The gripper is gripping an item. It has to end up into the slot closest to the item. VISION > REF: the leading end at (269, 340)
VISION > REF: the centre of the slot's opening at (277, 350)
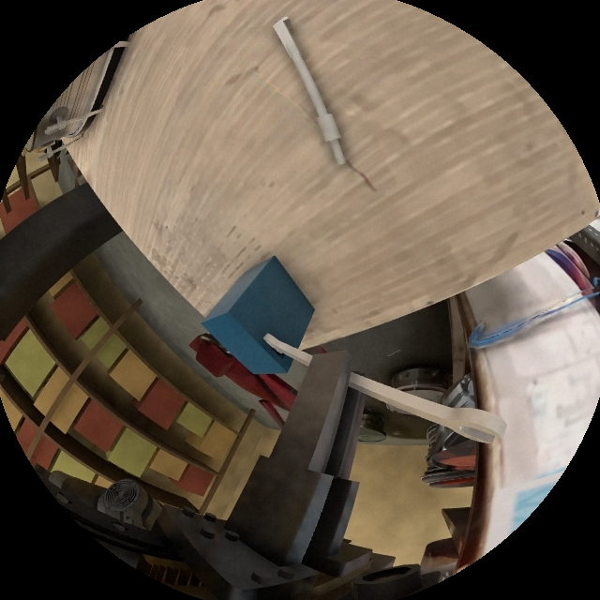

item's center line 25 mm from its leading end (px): (289, 350)
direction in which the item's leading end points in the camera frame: [-0.55, -0.05, 0.84]
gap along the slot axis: 4 mm
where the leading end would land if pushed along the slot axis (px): (265, 341)
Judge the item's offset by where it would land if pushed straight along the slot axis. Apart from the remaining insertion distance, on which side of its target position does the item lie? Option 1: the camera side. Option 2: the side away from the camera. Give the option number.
1
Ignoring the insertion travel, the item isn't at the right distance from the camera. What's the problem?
It's too close to the camera.
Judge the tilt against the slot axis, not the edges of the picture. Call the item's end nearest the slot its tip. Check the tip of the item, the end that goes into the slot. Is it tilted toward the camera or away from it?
Away from it
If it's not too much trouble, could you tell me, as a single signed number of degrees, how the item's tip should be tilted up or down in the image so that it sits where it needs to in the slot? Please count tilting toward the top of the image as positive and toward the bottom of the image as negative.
-18°
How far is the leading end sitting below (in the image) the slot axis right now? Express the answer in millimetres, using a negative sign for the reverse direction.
-7
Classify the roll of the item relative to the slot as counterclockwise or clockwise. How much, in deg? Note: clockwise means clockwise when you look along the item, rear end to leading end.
counterclockwise, 2 degrees
